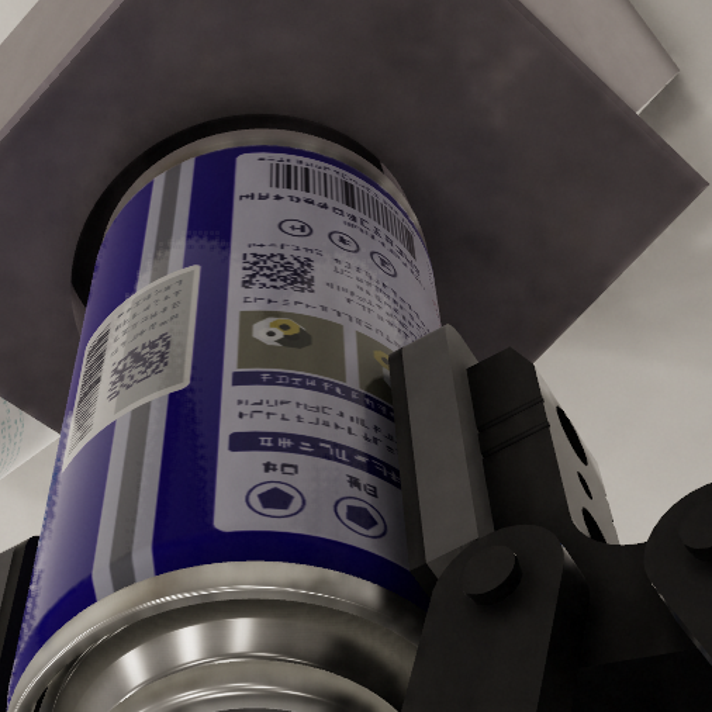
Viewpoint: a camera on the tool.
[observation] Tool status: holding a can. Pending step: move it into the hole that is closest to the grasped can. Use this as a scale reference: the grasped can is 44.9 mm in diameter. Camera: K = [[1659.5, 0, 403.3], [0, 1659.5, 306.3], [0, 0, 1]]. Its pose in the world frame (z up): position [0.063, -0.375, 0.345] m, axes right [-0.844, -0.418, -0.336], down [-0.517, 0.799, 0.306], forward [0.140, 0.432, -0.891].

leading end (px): (265, 277)
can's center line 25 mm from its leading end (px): (262, 378)
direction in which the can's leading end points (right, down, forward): [-0.06, -0.51, 0.86]
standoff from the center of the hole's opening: 7.6 mm
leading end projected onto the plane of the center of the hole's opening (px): (255, 253)
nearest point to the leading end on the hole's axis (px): (260, 304)

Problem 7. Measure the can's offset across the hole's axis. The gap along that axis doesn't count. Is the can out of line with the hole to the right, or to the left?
right

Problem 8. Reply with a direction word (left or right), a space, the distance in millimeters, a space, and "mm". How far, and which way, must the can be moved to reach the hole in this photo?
left 2.1 mm

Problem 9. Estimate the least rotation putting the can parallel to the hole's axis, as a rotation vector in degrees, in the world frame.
[7, -9, 3]

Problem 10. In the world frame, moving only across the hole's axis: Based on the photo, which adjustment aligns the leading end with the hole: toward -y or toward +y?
+y

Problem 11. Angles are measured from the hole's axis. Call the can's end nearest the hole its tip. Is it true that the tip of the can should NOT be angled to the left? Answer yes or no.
no

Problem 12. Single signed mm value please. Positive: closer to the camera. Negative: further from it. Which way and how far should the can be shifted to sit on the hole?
-3.7

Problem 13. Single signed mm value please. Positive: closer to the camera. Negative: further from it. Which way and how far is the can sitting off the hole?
3.7
